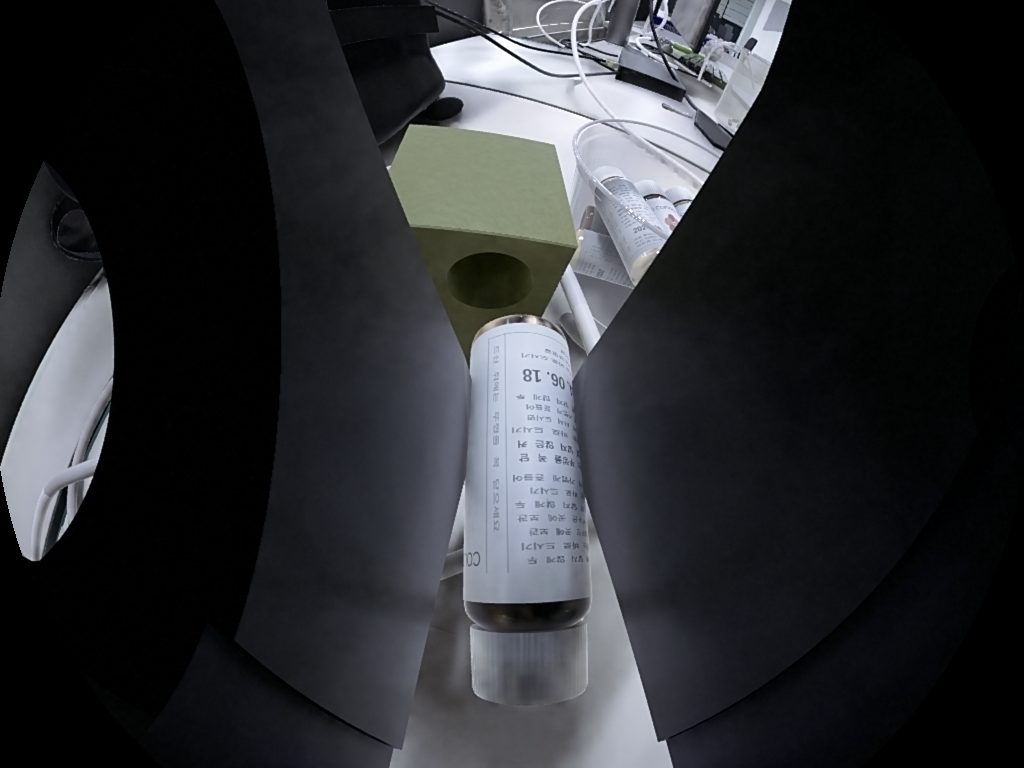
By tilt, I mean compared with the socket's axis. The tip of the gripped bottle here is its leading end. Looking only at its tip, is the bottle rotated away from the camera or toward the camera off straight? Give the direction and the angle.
Away from the camera, 7°
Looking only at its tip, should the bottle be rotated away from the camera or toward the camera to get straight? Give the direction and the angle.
Toward the camera, 7°
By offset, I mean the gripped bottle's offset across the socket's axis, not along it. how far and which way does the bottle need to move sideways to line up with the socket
7.6 mm left
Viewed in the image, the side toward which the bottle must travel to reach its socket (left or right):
Left
